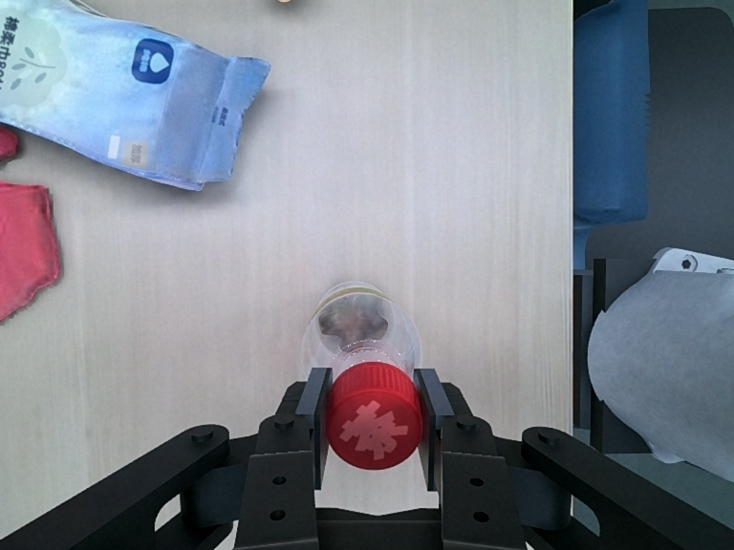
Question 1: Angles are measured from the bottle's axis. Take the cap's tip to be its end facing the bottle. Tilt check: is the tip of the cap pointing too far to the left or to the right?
right
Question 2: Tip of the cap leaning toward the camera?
Yes
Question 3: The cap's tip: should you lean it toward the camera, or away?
away
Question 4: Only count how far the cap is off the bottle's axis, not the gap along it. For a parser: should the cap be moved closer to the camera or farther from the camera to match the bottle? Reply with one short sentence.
It should be moved farther from the camera.
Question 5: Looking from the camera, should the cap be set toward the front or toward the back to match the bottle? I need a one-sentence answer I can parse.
It should be set toward the back.
